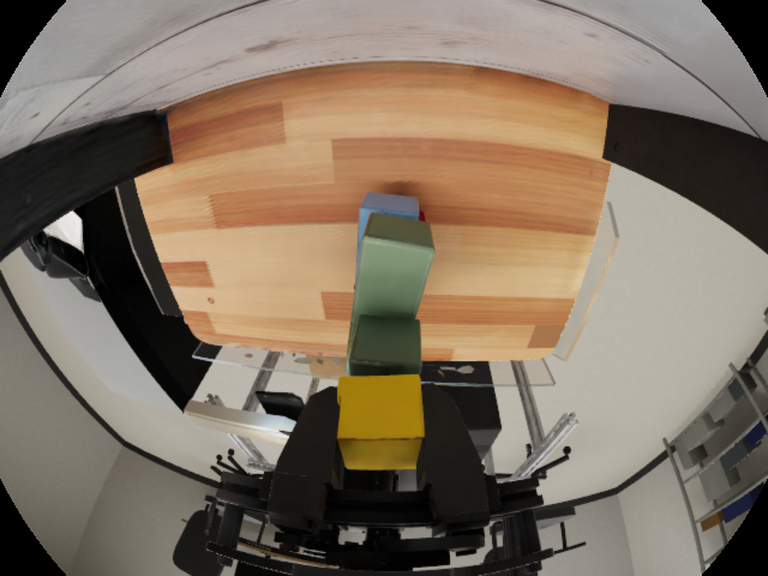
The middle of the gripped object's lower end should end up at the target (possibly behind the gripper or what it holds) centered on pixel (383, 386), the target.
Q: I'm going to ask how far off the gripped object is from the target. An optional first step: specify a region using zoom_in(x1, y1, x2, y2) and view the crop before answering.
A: zoom_in(300, 300, 490, 490)
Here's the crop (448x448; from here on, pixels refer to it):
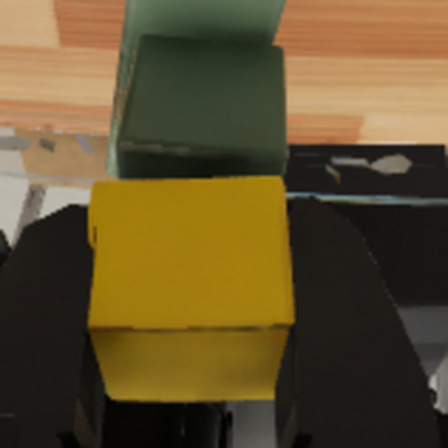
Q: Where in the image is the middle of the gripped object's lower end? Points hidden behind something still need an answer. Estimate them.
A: [193, 229]
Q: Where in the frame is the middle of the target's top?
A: [197, 205]
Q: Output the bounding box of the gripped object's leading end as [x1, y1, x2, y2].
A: [90, 172, 284, 272]
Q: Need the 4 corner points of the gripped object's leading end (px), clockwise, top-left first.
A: [90, 177], [284, 172], [280, 268], [118, 272]
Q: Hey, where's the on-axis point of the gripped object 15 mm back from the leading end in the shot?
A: [191, 306]
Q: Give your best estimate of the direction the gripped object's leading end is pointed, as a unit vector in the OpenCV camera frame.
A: [0.01, -0.57, 0.82]
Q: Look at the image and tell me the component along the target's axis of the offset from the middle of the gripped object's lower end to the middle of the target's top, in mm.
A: 6
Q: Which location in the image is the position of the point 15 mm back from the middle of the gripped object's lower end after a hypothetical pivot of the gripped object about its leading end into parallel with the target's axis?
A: [185, 305]
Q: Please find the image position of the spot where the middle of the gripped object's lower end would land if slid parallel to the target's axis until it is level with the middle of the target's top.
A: [196, 198]
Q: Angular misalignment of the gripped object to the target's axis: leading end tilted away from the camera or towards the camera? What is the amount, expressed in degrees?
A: 0 deg
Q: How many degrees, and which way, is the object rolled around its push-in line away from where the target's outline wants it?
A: 6° counterclockwise.
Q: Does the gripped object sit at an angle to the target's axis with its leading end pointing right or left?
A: Left
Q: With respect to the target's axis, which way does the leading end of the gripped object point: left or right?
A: Left
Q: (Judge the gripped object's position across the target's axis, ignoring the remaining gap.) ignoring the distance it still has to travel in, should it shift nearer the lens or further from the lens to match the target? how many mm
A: further from the lens, 2 mm
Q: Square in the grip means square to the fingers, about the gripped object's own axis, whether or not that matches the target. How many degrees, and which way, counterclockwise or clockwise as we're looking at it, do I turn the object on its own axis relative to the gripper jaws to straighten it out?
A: 4 degrees clockwise
